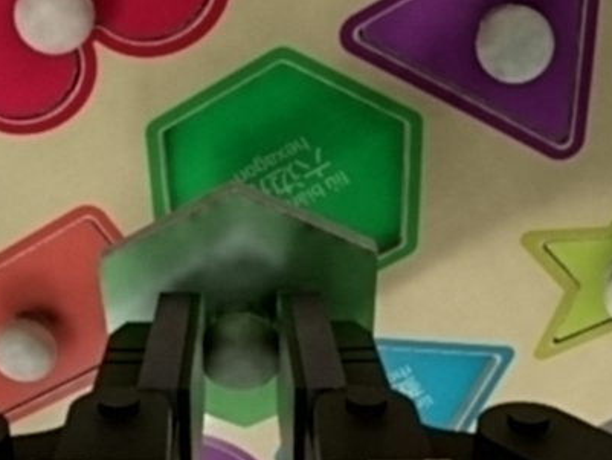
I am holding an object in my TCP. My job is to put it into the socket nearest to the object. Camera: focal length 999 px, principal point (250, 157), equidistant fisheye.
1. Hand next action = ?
Tilt the object's tail end 3 degrees toward the viewer, pivoting on its leading end. Shift the object 8.4 mm to the right and 5.8 mm toward the viewer. Then push it straight in.
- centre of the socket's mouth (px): (286, 190)
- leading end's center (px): (240, 308)
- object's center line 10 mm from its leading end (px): (240, 349)
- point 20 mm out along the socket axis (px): (289, 248)
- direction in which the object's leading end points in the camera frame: [-0.02, -0.51, 0.86]
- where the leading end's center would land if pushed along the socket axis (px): (242, 217)
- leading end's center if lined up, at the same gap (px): (291, 278)
